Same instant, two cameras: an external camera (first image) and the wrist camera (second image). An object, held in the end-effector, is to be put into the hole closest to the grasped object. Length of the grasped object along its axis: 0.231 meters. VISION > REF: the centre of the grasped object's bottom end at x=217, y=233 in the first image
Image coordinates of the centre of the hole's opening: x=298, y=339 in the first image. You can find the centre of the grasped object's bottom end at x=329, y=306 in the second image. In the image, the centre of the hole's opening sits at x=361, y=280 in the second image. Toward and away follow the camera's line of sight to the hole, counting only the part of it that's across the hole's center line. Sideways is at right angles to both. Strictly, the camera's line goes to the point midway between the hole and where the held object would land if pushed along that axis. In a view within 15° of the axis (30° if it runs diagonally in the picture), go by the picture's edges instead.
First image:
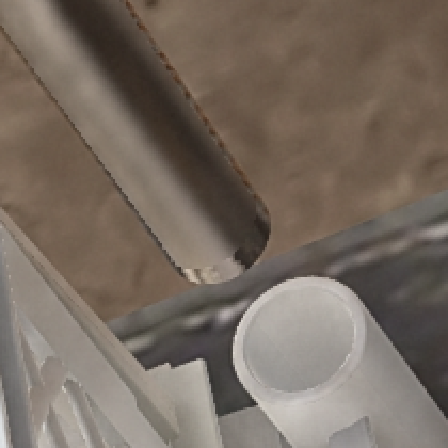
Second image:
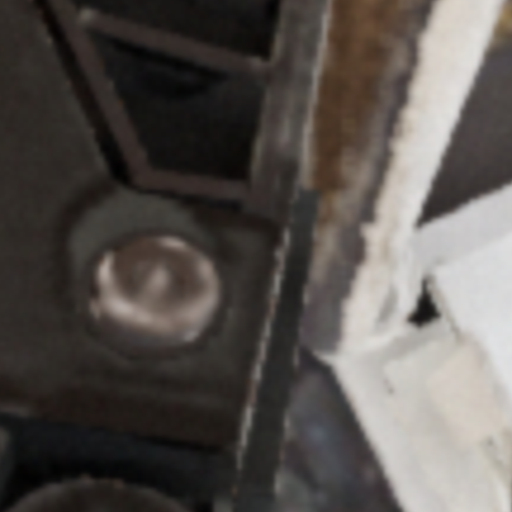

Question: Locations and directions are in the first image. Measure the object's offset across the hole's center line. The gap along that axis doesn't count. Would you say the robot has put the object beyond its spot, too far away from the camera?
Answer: Yes

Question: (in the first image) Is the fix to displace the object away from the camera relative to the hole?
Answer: No

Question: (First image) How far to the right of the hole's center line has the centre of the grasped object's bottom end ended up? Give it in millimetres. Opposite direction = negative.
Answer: -0.1

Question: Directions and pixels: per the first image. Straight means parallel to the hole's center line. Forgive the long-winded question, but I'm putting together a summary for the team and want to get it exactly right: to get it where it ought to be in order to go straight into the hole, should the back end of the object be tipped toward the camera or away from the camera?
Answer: Away

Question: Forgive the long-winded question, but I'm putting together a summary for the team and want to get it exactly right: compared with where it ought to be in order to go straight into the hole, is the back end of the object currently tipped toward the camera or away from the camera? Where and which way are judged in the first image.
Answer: Toward

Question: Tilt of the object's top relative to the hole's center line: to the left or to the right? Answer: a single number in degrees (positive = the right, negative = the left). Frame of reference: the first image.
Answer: 1

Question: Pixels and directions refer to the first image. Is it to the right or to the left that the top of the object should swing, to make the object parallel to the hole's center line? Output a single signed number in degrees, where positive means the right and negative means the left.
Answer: -1

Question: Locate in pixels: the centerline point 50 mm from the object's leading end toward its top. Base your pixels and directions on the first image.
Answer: x=92, y=56

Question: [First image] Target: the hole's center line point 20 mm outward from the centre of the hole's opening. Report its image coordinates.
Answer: x=249, y=274

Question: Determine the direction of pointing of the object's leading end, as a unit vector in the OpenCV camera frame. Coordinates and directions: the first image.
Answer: [0.32, 0.45, 0.83]

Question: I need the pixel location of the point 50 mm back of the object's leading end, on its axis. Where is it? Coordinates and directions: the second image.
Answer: x=342, y=249

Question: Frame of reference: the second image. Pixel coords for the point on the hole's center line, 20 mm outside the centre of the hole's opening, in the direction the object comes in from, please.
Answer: x=367, y=263

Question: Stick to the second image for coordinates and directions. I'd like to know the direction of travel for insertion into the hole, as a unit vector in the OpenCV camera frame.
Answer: [-0.01, 0.16, 0.99]

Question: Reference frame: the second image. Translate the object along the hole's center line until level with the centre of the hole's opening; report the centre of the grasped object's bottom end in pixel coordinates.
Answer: x=325, y=319

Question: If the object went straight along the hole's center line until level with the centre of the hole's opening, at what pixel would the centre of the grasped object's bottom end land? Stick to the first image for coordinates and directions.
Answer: x=265, y=296
